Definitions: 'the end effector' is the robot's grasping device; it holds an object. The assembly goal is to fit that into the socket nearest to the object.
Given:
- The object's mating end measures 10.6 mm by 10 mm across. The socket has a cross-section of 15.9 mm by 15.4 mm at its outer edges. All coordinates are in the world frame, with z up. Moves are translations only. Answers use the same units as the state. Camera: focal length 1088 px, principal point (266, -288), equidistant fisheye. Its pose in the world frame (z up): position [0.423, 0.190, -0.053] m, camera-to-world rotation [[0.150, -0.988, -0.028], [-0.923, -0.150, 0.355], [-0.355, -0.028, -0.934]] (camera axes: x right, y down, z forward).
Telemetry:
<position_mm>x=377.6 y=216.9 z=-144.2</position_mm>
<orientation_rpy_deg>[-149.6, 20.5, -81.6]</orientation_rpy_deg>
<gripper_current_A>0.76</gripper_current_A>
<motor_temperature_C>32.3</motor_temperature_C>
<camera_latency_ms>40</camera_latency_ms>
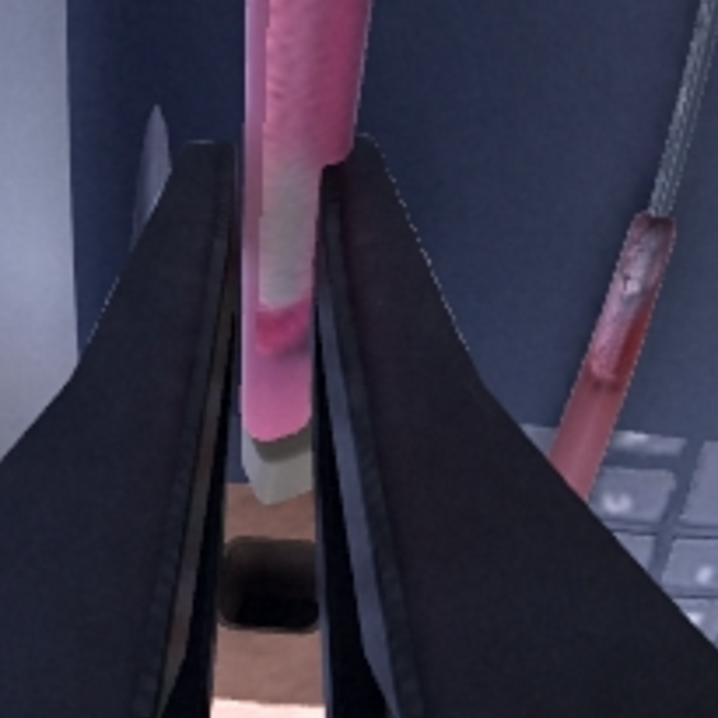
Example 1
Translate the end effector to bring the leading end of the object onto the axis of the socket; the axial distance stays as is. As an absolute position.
x=370.8 y=213.2 z=-131.6

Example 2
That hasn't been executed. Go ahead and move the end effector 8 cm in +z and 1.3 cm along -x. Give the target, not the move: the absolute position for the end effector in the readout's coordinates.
x=364.6 y=216.9 z=-64.2
